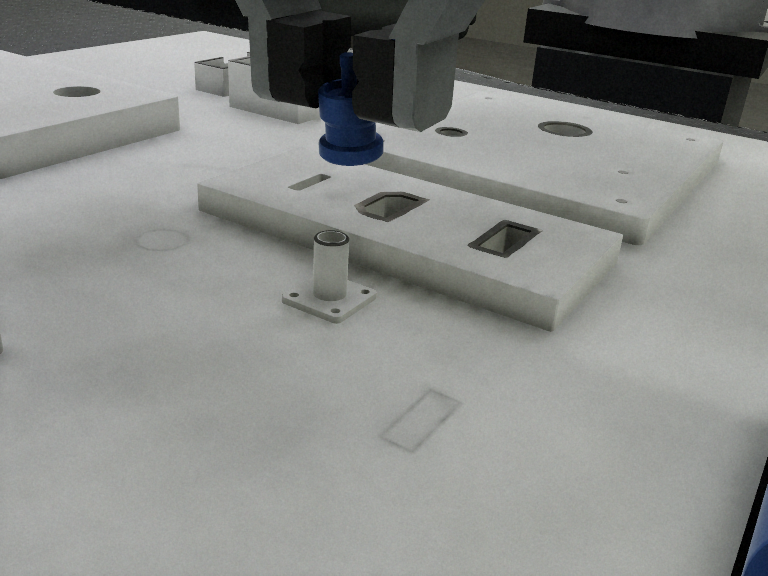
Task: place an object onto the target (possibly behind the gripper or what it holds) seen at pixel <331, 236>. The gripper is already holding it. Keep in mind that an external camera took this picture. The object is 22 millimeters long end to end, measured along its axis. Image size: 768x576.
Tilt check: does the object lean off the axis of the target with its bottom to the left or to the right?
right
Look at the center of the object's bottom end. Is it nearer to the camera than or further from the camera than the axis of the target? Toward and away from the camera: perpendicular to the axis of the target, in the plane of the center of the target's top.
further
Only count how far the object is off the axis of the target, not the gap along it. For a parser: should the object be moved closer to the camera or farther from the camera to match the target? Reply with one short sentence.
It should be moved closer to the camera.
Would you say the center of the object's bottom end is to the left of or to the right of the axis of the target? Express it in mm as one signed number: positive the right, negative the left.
4
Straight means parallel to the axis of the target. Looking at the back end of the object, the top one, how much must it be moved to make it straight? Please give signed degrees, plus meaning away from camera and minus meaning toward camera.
+6°
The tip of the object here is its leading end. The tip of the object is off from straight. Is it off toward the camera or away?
away
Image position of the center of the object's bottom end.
(351, 153)
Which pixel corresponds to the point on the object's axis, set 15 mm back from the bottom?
(349, 88)
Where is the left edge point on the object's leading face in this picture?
(319, 153)
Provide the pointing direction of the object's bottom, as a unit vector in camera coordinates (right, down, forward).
[0.01, 0.83, 0.55]
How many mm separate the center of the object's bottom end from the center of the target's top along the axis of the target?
20 mm
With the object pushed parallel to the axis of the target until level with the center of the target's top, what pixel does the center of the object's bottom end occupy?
(347, 235)
